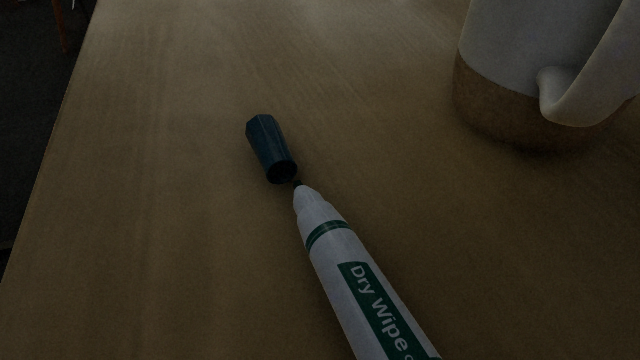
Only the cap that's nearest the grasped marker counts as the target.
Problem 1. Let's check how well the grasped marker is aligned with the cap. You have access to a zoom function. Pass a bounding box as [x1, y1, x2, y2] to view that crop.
[220, 130, 330, 240]
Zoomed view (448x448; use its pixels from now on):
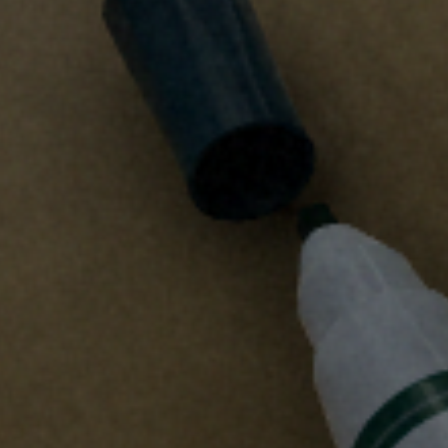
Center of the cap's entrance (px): [252, 172]
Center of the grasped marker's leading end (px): [308, 216]
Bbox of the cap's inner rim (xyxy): [194, 125, 309, 217]
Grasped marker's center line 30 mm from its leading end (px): [411, 396]
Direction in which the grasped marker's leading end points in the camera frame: [-0.36, -0.54, 0.76]
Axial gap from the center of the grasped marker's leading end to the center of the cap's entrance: 6.5 mm
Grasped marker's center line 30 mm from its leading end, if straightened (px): [413, 431]
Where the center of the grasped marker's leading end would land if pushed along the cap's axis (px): [289, 177]

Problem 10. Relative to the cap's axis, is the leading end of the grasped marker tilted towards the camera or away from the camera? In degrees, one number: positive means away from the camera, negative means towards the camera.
9

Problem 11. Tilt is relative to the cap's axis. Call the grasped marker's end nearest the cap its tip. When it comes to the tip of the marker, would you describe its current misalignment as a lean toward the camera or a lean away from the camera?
Away

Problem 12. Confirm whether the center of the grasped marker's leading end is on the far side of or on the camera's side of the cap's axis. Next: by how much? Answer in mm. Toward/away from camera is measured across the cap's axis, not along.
Far side, 3.0 mm

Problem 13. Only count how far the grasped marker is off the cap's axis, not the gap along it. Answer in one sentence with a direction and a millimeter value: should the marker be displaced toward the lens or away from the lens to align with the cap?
It should be displaced 3.0 mm toward the lens.
